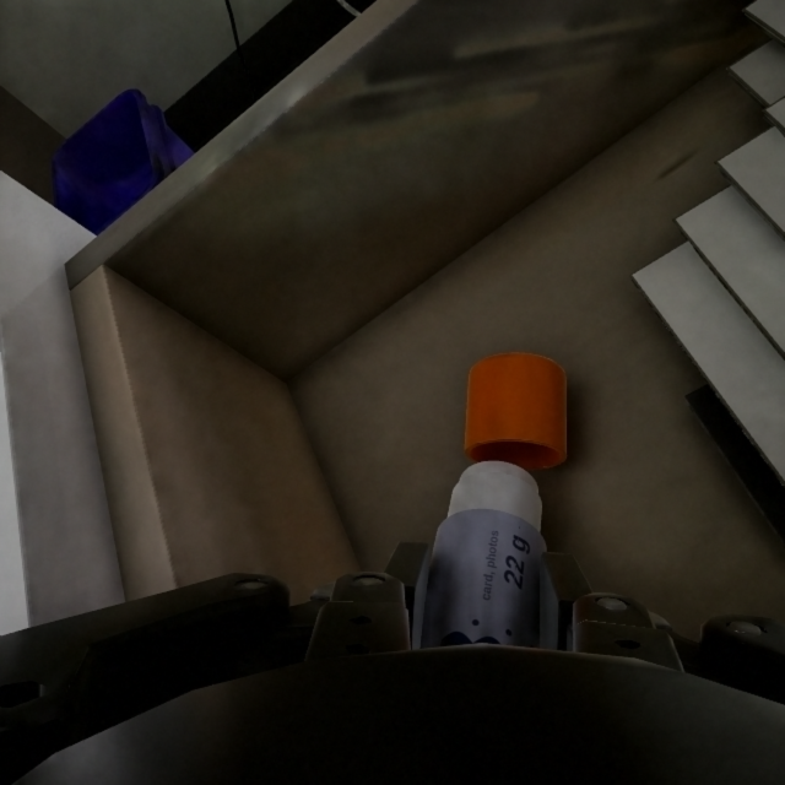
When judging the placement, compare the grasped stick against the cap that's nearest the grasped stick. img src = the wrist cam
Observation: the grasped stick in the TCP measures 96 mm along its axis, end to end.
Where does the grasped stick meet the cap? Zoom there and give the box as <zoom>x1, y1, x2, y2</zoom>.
<zoom>340, 340, 680, 680</zoom>
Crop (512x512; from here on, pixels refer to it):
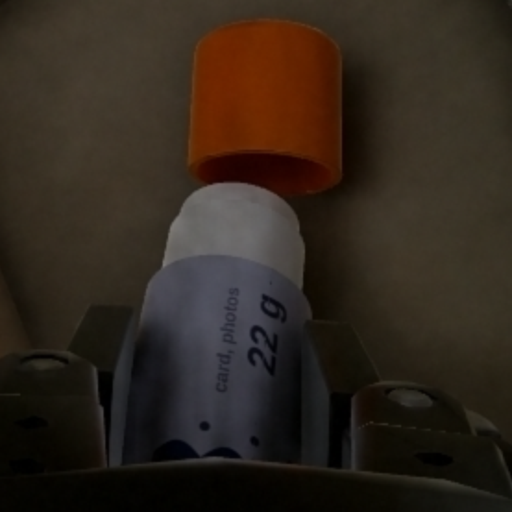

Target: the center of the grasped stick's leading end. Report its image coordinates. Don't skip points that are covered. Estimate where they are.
[238, 223]

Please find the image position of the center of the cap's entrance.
[263, 175]

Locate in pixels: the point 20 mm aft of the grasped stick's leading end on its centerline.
[225, 317]

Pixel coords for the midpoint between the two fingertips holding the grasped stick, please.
[215, 376]

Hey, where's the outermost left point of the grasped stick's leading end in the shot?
[179, 217]

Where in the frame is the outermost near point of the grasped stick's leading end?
[241, 182]

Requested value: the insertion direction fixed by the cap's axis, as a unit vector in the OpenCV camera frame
[0.09, -0.92, 0.38]

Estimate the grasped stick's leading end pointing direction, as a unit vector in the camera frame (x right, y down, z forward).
[0.21, -0.65, 0.73]

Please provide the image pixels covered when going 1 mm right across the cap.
5.8

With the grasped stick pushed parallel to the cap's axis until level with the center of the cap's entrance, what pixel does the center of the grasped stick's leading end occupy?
[240, 174]

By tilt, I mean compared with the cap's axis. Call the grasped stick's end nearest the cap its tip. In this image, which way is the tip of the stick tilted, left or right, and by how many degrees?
Right, 4 degrees

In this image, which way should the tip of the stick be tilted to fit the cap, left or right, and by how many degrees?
Left, 4 degrees

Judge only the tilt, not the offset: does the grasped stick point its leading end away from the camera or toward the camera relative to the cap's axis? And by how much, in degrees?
away, 27°

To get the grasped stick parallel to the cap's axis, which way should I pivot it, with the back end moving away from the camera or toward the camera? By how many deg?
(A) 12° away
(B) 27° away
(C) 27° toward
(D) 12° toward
B

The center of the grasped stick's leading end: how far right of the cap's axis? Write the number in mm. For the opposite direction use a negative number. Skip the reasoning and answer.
-4

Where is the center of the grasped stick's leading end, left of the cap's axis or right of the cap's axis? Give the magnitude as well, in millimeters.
left, 4 mm

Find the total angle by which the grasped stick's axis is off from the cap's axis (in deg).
27°
